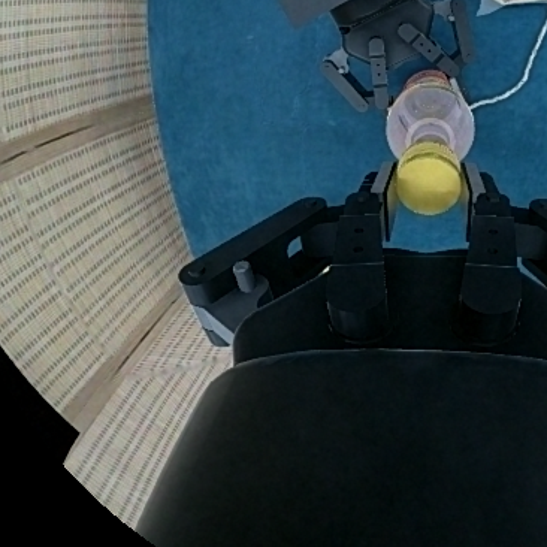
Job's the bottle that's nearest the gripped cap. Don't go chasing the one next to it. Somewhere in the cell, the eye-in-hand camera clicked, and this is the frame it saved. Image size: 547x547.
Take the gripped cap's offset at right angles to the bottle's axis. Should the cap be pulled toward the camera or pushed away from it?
pushed
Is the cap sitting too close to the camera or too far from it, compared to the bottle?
Too close
